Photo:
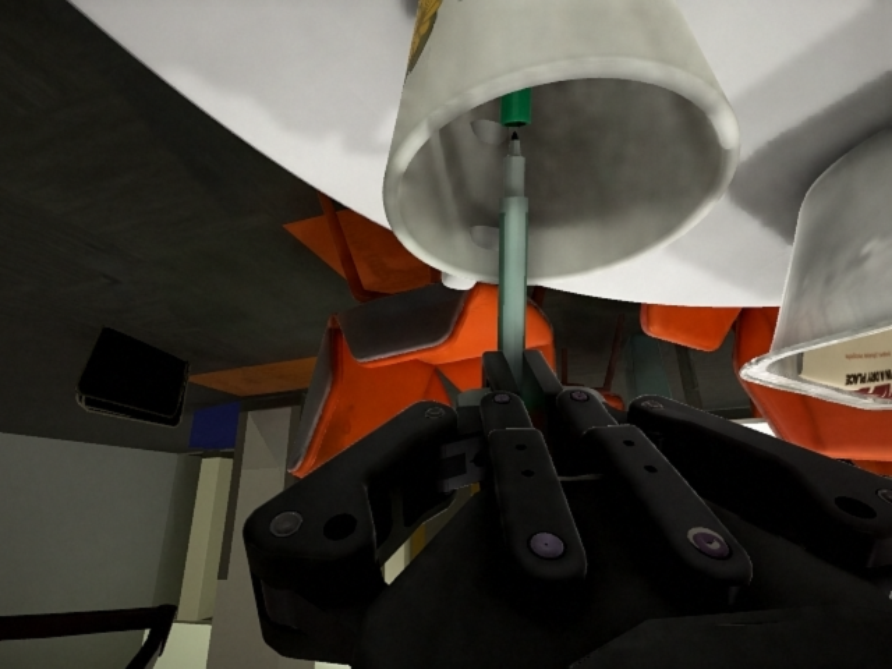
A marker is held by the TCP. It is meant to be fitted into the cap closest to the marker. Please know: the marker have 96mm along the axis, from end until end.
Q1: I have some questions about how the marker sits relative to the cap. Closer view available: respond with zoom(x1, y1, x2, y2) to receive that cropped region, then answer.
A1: zoom(440, 80, 580, 220)
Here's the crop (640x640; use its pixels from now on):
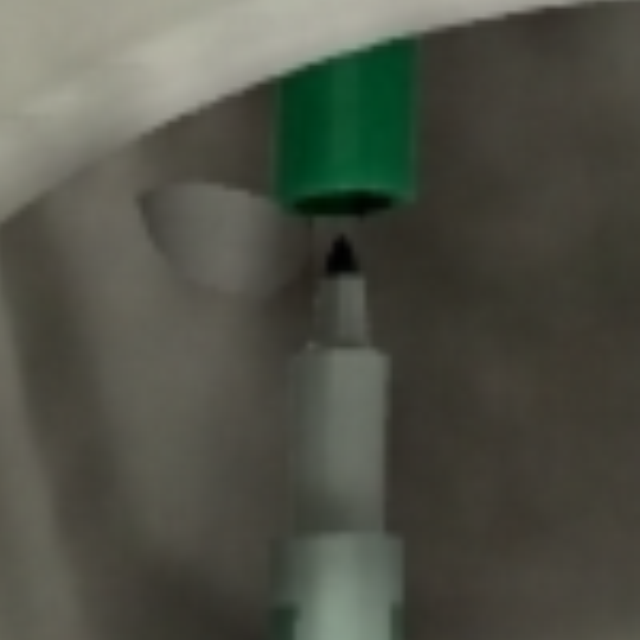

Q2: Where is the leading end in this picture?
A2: [341, 236]

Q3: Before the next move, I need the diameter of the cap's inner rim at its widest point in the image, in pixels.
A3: 99

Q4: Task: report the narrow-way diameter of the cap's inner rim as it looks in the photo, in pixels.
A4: 23

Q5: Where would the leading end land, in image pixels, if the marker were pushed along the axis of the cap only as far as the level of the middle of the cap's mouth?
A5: [342, 198]

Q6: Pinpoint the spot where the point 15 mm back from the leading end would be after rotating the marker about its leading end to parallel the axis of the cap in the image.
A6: [336, 450]

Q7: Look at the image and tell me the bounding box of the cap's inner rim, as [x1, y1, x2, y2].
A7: [294, 192, 393, 215]

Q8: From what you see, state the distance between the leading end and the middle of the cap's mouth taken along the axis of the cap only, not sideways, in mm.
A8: 2.6

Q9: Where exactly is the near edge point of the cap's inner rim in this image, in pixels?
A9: [343, 192]

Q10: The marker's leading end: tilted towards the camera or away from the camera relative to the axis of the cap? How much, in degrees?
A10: 0°

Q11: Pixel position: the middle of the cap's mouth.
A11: [343, 204]

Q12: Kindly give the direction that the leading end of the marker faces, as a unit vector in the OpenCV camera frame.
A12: [-0.01, -0.98, -0.20]

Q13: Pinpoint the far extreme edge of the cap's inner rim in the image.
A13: [343, 215]
